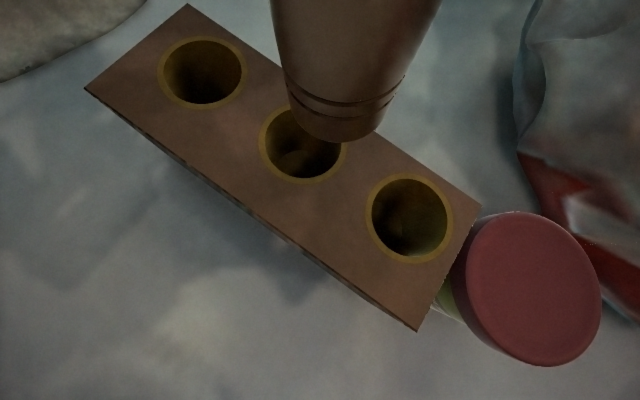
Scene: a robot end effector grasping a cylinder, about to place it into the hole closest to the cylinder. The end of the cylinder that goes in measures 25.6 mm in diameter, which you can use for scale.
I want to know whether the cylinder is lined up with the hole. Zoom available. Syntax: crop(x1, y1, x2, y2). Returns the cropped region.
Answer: crop(200, 0, 430, 230)
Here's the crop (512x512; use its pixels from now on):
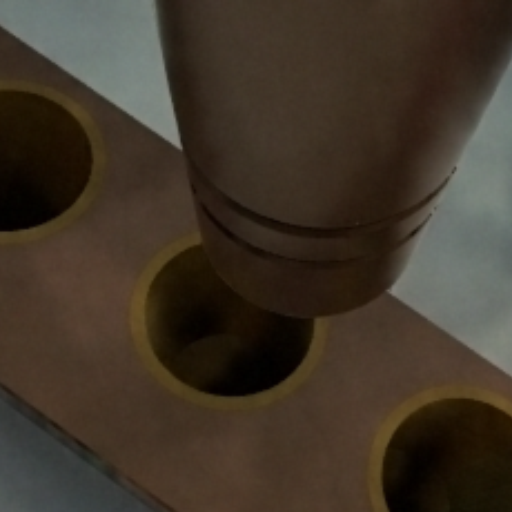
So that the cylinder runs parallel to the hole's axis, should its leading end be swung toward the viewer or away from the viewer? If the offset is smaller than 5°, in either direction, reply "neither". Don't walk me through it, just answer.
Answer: neither
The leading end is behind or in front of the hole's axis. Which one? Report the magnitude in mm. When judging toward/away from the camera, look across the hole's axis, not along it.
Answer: Behind, 3.0 mm
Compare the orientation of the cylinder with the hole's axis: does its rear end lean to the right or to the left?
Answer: Left
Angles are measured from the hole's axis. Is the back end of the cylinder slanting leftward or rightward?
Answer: It slants leftward.
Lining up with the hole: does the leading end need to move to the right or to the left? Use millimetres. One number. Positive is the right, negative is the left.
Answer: -8.0
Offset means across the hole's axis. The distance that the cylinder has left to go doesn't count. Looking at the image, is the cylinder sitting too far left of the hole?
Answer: No
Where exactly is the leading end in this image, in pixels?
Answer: (308, 219)
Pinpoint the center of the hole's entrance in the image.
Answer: (230, 315)
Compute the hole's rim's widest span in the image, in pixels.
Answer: 172 px
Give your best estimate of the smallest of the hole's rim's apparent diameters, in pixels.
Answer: 156 px
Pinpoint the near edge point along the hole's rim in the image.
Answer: (215, 395)
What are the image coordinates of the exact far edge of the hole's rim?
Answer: (244, 241)
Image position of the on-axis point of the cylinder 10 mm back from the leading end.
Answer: (316, 157)
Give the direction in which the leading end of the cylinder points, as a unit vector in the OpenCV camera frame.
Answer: [0.00, 0.19, 0.98]
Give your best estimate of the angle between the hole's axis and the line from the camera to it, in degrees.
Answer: 27°
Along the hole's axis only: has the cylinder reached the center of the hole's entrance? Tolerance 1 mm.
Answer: No
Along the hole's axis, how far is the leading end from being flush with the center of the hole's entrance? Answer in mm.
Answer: 21.7 mm
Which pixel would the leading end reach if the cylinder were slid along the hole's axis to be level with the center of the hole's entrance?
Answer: (284, 308)
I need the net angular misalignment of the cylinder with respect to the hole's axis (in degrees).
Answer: 6°
